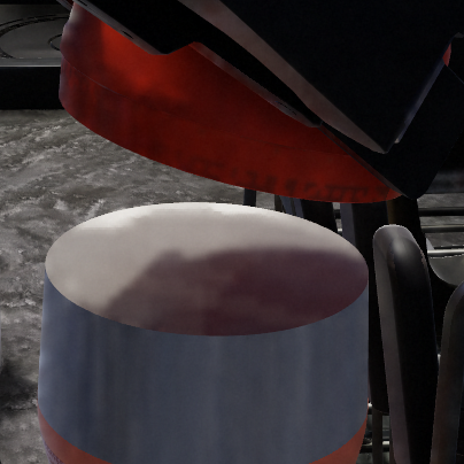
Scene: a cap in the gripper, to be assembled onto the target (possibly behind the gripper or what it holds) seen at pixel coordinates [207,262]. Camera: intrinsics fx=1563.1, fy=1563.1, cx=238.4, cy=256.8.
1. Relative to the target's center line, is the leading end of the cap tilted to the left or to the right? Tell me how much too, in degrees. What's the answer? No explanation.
12 degrees left
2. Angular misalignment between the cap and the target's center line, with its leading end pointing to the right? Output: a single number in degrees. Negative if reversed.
-12
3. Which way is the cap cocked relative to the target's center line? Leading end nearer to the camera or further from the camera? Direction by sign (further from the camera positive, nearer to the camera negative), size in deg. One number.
-5
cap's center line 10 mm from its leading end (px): (248, 88)
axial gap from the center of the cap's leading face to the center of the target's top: 27.6 mm
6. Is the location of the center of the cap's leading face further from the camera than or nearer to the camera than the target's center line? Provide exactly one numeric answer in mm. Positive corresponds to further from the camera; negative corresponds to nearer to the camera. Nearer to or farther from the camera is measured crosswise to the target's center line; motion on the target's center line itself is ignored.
-0.1
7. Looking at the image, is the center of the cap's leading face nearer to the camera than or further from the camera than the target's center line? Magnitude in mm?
0.1 mm nearer
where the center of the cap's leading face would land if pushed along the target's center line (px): (230, 263)
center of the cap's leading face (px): (235, 136)
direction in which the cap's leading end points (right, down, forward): [-0.25, 0.92, 0.31]
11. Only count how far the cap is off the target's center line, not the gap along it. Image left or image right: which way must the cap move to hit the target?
Image left
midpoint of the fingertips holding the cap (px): (316, 100)
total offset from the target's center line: 4.7 mm
